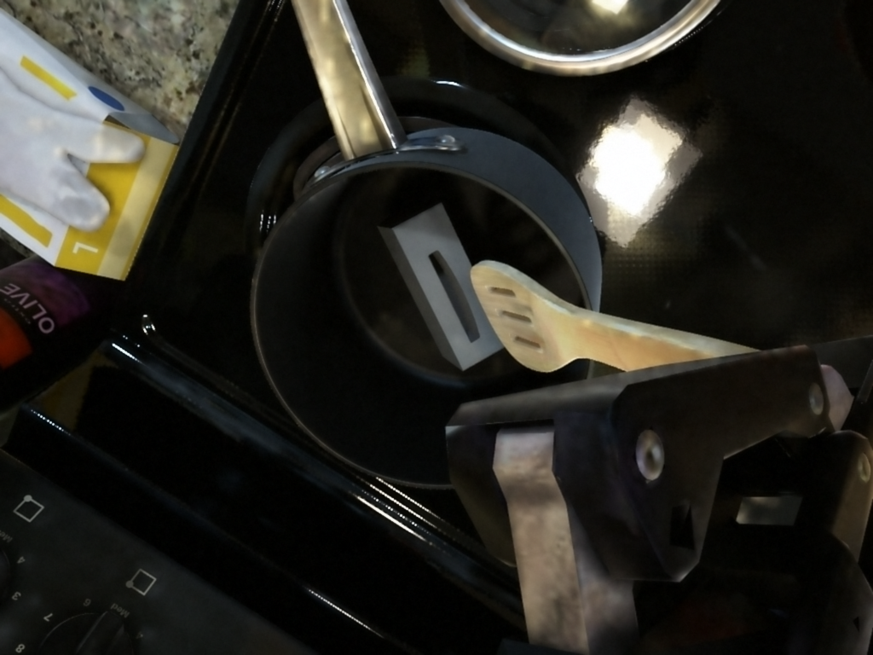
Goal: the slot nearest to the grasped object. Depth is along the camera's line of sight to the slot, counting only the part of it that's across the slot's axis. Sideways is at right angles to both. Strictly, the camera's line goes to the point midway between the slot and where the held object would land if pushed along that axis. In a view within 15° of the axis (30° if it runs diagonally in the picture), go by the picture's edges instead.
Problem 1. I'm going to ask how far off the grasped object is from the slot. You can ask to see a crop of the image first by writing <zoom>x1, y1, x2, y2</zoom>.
<zoom>390, 130, 690, 430</zoom>
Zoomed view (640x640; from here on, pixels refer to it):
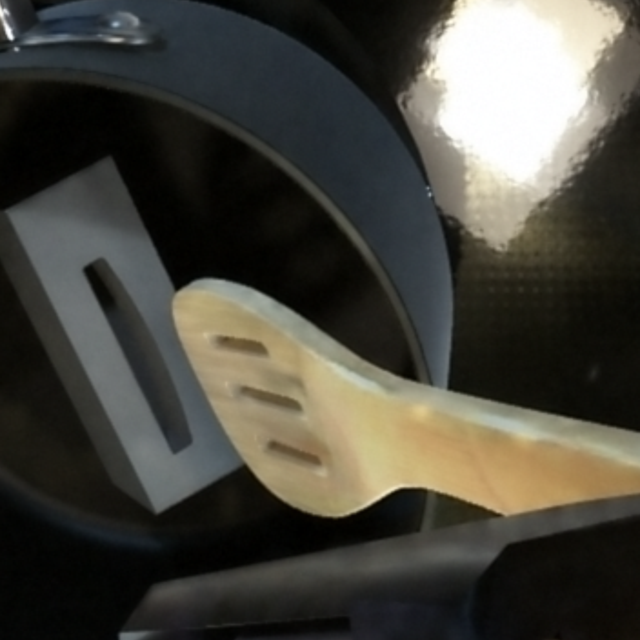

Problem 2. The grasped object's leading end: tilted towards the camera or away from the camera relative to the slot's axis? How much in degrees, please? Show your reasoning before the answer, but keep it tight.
Leading end at (207, 376)
50 mm back along its center line: (277, 399)
If it were straight, that would be at (278, 404)
The difference has a component of 3.8 px towards the camera
At about 4.18 px/mm, that's 3.8 / 4.18 = 0.9 mm
Its back end leans asin(0.9 / 50) = 1° that way, so its leading end points away from the camera
Final answer: Away, 1 degree

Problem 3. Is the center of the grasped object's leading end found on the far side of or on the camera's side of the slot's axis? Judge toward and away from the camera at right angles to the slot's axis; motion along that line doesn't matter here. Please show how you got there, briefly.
Leading end at (207, 376), slot at (142, 355)
Gap along the axis ≈ 10.4 mm
Pushed straight in, it lands at (194, 370)
Its miss has a component of 53.6 px away from the camera
Scale that way ≈ 3.7 px/mm
Offset = 53.6 / 3.7 = 14.5 mm
Final answer: Far side

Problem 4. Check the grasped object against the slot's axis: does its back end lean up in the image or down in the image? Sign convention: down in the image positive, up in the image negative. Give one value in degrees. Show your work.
Leading end at (207, 376)
50 mm back along its center line: (277, 399)
If it were straight, that would be at (278, 404)
The difference has a component of 4.3 px up in the image
At about 4.52 px/mm, that's 4.3 / 4.52 = 1.0 mm
Its back end leans asin(1.0 / 50) = 1° that way, so its leading end points down in the image
Final answer: -1

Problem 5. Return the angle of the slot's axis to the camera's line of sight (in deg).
18 degrees

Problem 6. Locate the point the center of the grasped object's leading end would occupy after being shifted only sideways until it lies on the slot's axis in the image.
(154, 359)
